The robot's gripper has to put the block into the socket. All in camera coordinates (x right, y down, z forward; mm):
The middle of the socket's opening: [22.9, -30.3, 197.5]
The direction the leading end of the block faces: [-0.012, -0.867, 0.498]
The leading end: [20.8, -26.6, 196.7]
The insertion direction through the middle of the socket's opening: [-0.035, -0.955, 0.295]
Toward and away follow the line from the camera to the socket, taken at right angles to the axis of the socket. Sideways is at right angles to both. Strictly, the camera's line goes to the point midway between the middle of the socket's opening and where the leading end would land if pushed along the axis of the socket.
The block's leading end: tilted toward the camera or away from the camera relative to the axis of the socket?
Away

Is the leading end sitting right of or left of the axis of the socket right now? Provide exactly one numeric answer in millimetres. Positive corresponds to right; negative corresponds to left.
-2.3

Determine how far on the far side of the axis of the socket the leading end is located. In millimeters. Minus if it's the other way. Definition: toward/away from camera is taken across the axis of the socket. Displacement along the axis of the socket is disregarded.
0.0

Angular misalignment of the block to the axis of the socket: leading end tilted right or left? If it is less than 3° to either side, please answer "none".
none
